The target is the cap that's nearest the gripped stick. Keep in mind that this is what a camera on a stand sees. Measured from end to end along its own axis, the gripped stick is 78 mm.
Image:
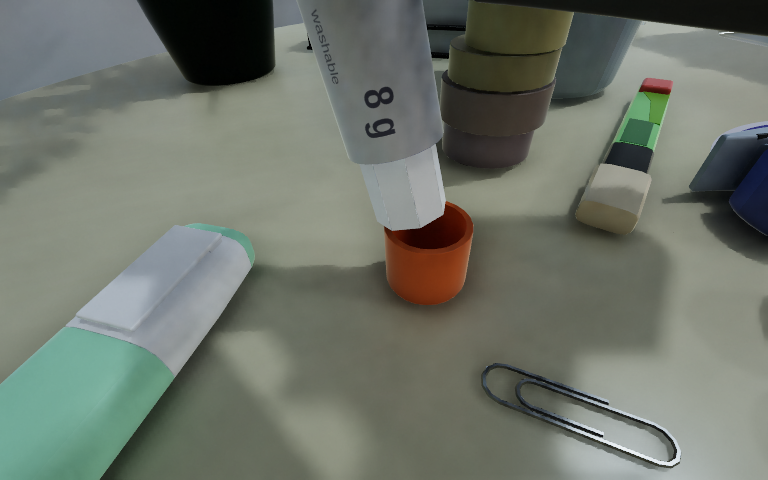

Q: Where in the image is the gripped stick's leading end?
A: [411, 210]
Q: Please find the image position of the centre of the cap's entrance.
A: [428, 223]
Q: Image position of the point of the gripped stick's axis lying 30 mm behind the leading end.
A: [378, 76]
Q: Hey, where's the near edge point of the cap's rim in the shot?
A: [428, 249]
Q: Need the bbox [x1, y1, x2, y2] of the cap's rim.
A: [390, 201, 467, 249]
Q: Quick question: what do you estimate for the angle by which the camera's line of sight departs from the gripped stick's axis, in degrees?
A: 61 degrees
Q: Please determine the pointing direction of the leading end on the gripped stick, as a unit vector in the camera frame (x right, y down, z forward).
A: [0.25, 0.80, 0.54]
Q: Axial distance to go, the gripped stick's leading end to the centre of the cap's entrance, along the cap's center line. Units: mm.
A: 3 mm
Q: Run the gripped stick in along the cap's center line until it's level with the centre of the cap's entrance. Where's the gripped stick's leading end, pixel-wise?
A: [411, 221]
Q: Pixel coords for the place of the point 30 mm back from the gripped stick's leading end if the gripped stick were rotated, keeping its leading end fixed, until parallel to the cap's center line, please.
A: [413, 75]
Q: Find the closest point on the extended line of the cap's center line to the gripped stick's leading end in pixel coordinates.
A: [428, 212]
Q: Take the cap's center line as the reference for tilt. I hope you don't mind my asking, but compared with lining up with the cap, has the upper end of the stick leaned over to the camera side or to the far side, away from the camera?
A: Far side
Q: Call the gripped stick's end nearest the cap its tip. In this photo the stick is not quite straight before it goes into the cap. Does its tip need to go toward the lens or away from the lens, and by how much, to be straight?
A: Away from the lens, 6°
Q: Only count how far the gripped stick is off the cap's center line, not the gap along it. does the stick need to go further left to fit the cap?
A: no
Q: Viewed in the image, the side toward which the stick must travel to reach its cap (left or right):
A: Right
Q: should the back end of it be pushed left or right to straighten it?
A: right
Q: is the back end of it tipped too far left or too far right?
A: left
